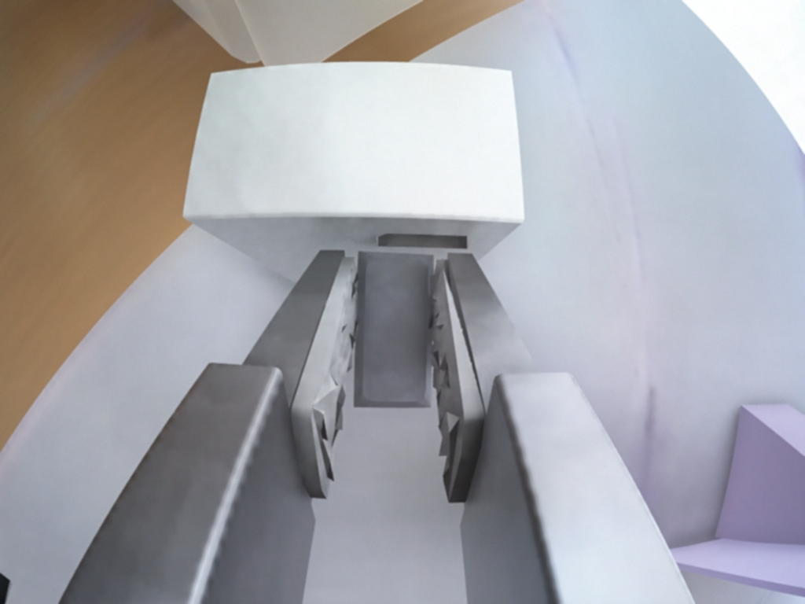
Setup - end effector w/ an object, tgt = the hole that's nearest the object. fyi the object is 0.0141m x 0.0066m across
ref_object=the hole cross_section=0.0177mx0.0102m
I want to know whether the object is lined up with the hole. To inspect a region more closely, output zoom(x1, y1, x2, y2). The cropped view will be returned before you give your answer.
zoom(300, 150, 560, 410)
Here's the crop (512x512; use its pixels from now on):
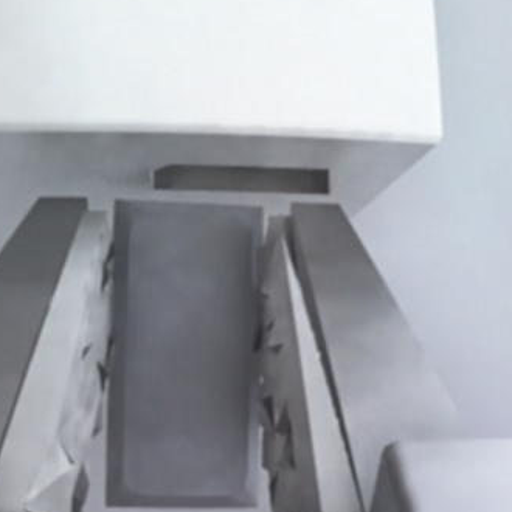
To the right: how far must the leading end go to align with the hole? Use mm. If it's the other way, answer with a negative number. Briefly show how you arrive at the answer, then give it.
Leading end at (188, 205), hole at (246, 180)
Gap along the axis ≈ 2.1 mm
Pushed straight in, it lands at (188, 184)
Its miss has a component of 57.6 px to the left
Scale that way ≈ 10.6 px/mm
Offset = 57.6 / 10.6 = 5.4 mm
Final answer: +5.4
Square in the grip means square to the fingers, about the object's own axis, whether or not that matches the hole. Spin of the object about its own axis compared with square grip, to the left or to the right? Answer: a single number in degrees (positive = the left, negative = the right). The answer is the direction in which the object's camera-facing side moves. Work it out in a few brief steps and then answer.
Across its leading end, its midline runs from (114, 202) to (260, 209)
Square in the fingers, that would run from (114, 204) to (261, 207)
So it's rolled about 7° to the right
Final answer: -7
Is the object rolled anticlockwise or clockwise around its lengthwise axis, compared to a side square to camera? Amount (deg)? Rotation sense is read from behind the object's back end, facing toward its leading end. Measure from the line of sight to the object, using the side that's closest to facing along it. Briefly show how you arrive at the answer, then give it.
Across its leading end, its midline runs from (114, 202) to (260, 209)
Square to the camera, that would run from (114, 204) to (261, 207)
So it's rolled about 7° clockwise
Final answer: Clockwise, 7°
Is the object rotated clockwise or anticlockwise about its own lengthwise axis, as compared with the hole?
Clockwise
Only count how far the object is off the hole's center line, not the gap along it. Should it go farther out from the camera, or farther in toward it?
Farther in toward the camera, 2.2 mm.
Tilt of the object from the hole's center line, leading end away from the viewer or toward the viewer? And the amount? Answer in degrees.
Away, 1°
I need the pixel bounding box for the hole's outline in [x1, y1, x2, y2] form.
[150, 164, 344, 194]
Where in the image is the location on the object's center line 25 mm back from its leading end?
(181, 470)
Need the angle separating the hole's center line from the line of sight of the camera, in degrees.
76°
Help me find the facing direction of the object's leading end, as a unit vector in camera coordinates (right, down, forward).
[0.02, -0.99, 0.10]
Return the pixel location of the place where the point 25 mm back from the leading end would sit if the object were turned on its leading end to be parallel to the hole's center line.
(183, 470)
